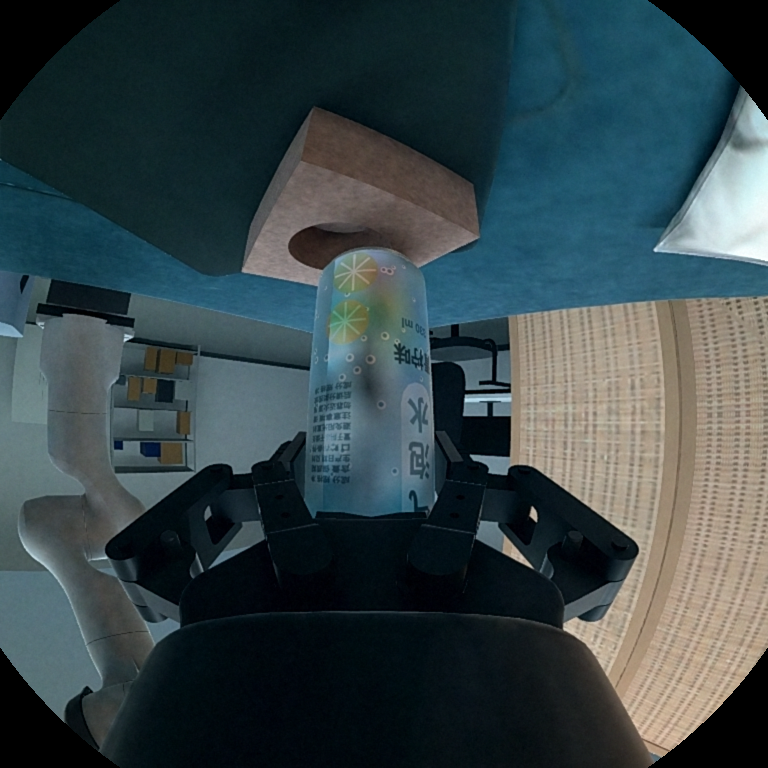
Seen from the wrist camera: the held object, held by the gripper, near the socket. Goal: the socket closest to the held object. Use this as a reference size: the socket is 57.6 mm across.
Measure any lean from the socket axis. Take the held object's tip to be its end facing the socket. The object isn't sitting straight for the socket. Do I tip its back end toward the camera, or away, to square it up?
Away

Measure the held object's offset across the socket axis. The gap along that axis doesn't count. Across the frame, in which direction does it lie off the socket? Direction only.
right
